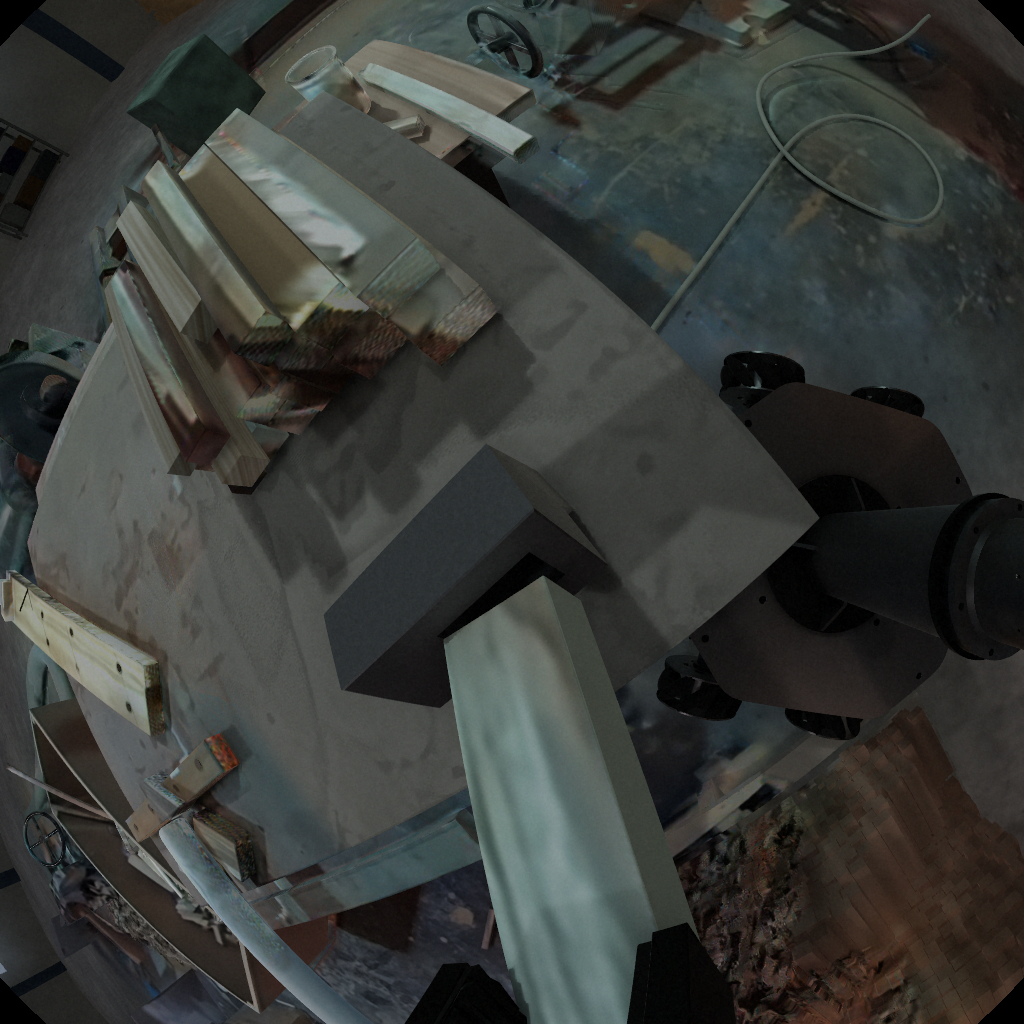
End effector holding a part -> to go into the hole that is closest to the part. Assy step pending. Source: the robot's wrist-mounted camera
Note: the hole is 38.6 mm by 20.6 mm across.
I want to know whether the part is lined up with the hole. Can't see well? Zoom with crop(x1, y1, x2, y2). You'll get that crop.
crop(250, 404, 870, 1024)
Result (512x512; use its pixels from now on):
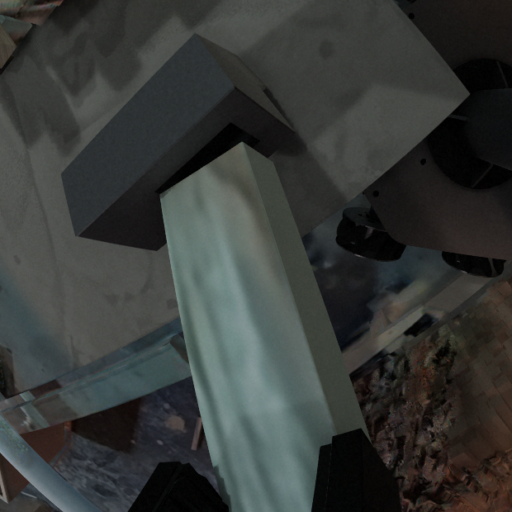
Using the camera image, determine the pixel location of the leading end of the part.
(216, 178)
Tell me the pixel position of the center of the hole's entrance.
(208, 166)
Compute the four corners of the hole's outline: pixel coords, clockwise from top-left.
(154, 192), (230, 122), (260, 140), (189, 202)
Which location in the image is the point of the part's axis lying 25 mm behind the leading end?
(232, 240)
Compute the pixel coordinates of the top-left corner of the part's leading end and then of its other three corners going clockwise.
(159, 194), (242, 140), (273, 161), (194, 209)
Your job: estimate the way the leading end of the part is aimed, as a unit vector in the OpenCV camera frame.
[-0.21, -0.68, 0.71]
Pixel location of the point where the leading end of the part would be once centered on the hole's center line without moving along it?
(215, 179)
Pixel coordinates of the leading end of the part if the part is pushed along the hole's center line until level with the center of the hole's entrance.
(208, 166)
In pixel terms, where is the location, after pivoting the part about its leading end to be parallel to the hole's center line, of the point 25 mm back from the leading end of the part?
(248, 235)
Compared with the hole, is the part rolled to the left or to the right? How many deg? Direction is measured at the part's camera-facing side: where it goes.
0°
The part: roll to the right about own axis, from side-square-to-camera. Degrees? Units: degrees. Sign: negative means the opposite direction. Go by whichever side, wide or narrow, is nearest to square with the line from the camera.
-31
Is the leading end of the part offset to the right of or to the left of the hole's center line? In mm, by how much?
0.4 mm right
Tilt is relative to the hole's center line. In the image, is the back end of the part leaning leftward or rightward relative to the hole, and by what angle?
Leftward, 12°
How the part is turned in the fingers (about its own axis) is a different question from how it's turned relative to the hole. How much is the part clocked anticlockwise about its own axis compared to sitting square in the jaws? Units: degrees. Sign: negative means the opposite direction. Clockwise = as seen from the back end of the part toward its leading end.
7
